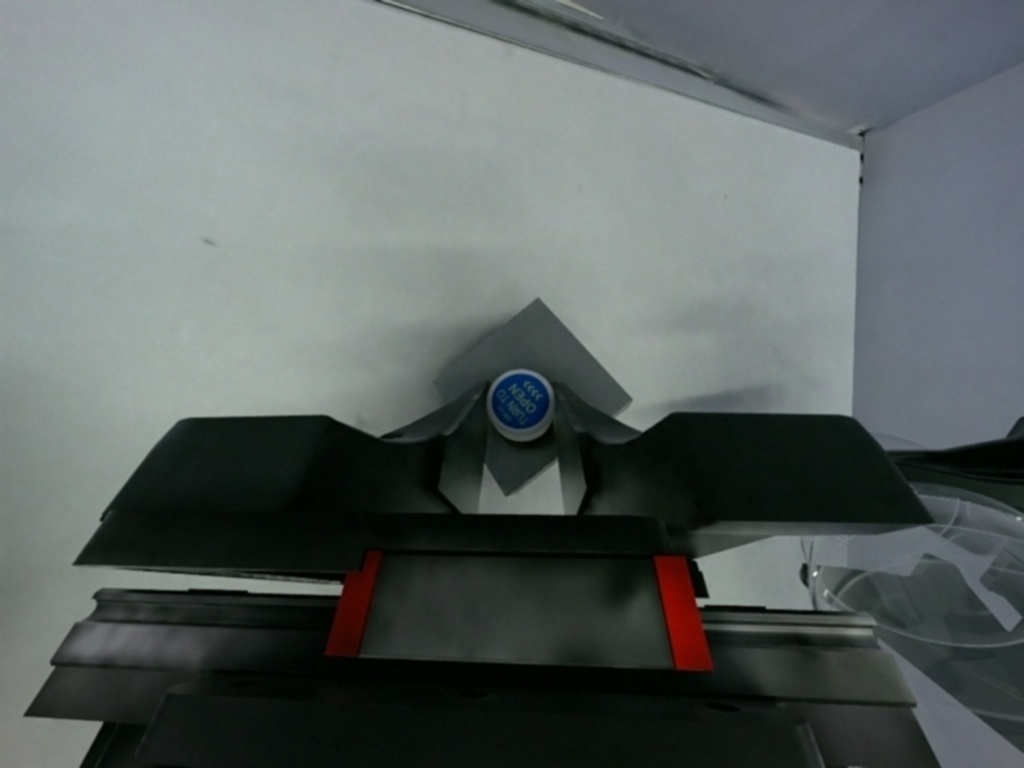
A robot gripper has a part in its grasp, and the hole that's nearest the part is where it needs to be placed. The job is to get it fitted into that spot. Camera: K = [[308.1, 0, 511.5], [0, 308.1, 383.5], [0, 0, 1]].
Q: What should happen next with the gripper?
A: Tilt the part's rear end 10.6° to the left and 4.4° toward the bottom of the picture, pivoting on its leading end. Shift the part 1.3 mm to the left and 2.3 mm toward the top of the picture. Then push it straight in.
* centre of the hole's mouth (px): [527, 411]
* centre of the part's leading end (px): [521, 409]
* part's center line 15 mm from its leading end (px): [520, 400]
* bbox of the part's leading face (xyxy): [490, 380, 553, 441]
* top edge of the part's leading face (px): [521, 379]
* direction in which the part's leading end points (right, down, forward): [0.07, 0.33, 0.94]
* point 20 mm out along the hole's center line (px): [518, 404]
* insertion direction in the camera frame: [0.26, 0.25, 0.93]
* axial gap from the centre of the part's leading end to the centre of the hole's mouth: 18.6 mm
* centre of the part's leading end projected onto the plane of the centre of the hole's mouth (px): [529, 415]
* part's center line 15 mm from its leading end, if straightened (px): [514, 403]
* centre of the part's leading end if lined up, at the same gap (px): [519, 405]
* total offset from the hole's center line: 2.7 mm
